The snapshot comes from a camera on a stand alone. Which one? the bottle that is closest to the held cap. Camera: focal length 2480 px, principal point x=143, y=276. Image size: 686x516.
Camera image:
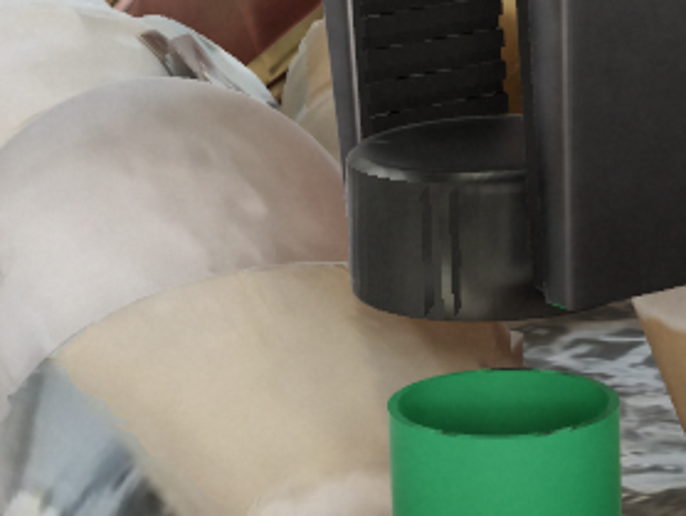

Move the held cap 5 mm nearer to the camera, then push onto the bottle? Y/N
Yes. It's already straight, so go ahead.

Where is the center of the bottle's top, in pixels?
x=502, y=401

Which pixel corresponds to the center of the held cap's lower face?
x=496, y=281

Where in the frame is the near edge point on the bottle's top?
x=503, y=439

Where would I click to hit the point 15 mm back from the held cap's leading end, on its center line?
x=491, y=162

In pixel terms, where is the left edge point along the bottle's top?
x=385, y=404

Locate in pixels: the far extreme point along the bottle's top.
x=501, y=367

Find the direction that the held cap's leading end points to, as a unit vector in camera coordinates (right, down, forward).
[0.08, 0.96, 0.25]

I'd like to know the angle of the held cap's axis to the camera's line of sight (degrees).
75 degrees

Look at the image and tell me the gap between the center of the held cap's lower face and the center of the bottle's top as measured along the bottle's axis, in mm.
14 mm

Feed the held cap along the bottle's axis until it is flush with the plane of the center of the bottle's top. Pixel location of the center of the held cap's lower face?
x=499, y=388

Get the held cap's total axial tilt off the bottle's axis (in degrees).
1 degree
